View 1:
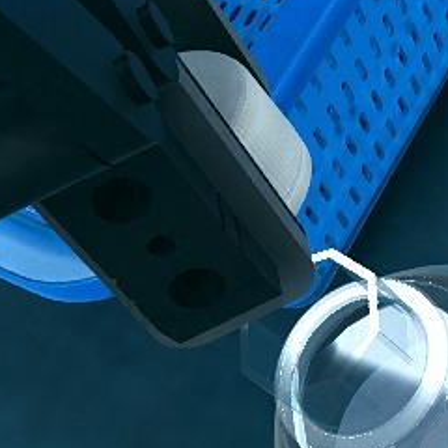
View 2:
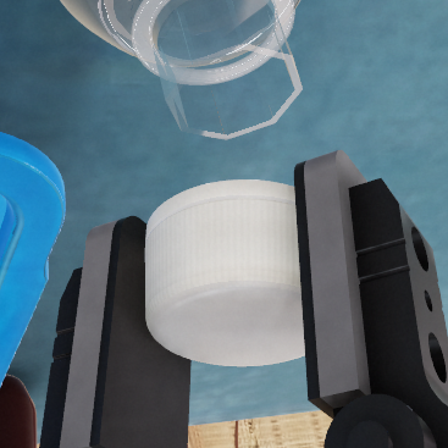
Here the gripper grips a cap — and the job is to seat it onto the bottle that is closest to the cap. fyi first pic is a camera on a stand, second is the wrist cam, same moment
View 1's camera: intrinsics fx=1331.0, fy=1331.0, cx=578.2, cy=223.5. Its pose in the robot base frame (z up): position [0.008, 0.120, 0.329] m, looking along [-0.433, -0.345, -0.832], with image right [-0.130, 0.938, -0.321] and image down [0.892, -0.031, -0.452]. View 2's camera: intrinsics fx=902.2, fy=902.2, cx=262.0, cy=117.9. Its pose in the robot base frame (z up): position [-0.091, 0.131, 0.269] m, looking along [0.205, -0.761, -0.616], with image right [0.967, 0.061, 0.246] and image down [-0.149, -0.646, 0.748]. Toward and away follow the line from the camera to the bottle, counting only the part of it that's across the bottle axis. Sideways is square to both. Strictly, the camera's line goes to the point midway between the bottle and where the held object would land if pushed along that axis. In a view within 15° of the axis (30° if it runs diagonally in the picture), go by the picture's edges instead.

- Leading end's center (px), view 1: (211,207)
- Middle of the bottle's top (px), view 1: (308,323)
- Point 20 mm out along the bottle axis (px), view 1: (238,268)
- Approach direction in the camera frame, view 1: [0.32, 0.45, 0.83]
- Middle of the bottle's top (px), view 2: (235,94)
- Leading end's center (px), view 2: (243,232)
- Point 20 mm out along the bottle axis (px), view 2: (263,182)
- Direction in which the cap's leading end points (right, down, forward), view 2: [-0.02, -0.79, 0.62]
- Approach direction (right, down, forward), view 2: [-0.25, -0.75, 0.62]
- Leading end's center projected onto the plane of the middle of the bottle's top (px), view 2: (206,100)
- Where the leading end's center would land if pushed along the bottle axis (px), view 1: (312,291)
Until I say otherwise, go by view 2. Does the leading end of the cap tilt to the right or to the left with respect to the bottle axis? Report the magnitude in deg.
Right, 13.0°
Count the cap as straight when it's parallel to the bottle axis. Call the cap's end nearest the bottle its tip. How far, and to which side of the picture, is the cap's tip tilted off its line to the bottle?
13.0° to the right
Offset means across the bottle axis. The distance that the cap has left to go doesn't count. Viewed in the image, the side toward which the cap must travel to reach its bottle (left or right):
Right
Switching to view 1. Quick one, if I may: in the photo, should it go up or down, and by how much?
Down, 4.2 mm
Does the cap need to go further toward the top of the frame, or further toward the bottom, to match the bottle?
Further toward the bottom
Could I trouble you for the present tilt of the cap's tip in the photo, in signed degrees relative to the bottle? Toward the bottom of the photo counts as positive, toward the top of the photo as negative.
+9.5°
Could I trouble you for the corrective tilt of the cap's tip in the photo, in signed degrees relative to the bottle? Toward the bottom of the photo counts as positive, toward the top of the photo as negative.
-9.5°
